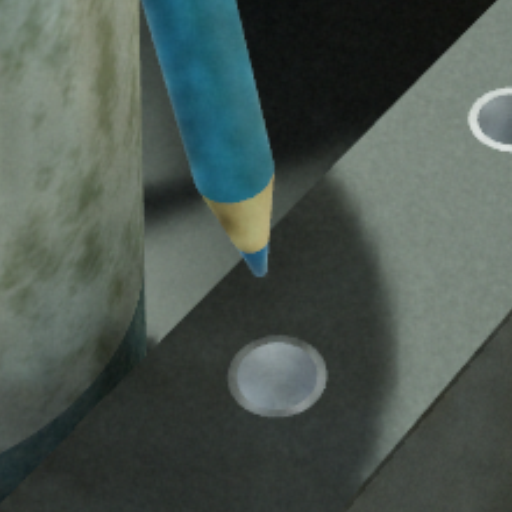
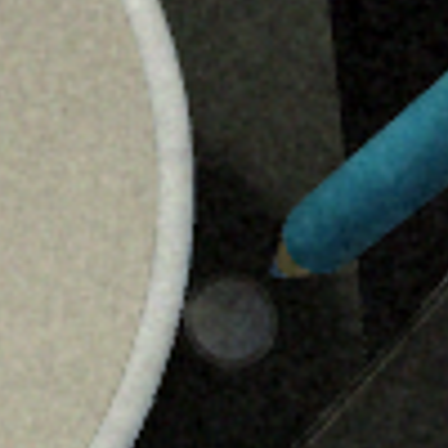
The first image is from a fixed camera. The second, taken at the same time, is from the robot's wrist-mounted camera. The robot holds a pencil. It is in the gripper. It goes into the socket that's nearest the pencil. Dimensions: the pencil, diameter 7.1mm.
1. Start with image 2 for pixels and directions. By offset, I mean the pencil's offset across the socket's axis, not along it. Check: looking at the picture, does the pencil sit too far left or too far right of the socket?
Too far left
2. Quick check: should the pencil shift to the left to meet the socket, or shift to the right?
It should shift to the right.
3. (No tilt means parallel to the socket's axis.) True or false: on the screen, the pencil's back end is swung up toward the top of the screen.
False
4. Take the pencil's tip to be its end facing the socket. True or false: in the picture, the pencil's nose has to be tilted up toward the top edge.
False
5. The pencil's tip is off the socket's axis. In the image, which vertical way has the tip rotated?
Up
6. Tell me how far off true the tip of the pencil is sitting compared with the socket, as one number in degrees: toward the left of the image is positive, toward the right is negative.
-3°
